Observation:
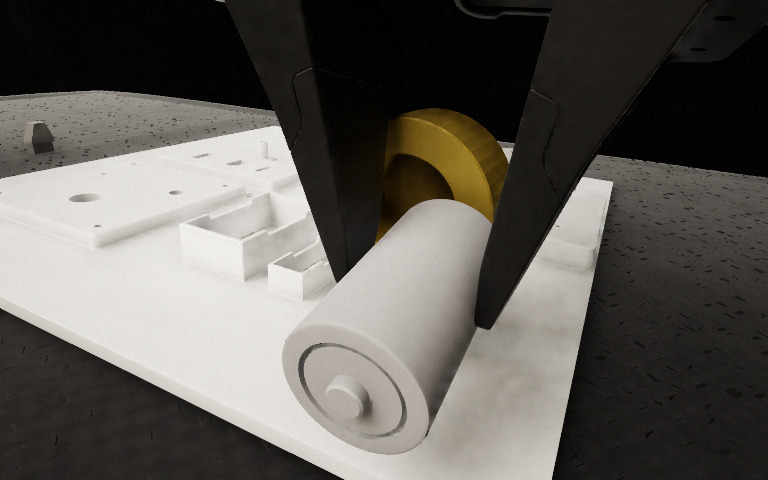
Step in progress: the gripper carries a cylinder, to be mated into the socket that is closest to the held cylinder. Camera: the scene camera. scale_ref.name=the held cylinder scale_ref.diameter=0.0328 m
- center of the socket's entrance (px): (403, 209)
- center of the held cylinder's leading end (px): (449, 250)
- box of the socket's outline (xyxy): [354, 153, 456, 262]
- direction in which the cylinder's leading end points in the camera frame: [0.43, -0.46, 0.78]
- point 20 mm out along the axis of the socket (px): (372, 229)
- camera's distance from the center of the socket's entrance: 14.4 cm
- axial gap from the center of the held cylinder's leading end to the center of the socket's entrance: 4 mm
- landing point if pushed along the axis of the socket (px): (453, 245)
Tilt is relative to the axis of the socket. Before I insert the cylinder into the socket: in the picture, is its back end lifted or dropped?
Dropped
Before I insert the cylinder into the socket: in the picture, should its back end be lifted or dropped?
Lifted
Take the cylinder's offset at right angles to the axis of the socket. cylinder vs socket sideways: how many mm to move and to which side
17 mm, left
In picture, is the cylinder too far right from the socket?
Yes
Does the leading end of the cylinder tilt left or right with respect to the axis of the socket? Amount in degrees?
left, 0.5 degrees
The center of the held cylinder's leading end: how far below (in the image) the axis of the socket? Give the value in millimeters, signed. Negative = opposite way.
9
